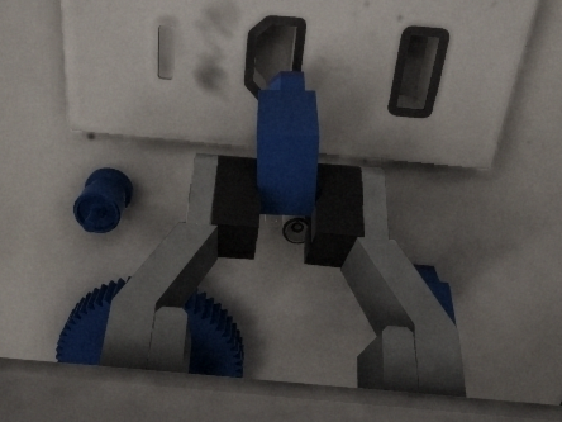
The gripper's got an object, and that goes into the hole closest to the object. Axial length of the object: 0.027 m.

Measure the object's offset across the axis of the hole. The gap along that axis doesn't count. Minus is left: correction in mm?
-2.8 mm

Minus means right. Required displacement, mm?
2.8 mm

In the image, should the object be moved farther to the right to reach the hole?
No

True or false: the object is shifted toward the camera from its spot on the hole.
False

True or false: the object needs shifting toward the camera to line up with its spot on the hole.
True

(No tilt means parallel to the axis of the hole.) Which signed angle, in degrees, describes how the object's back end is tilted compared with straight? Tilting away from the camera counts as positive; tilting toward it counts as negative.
+13°
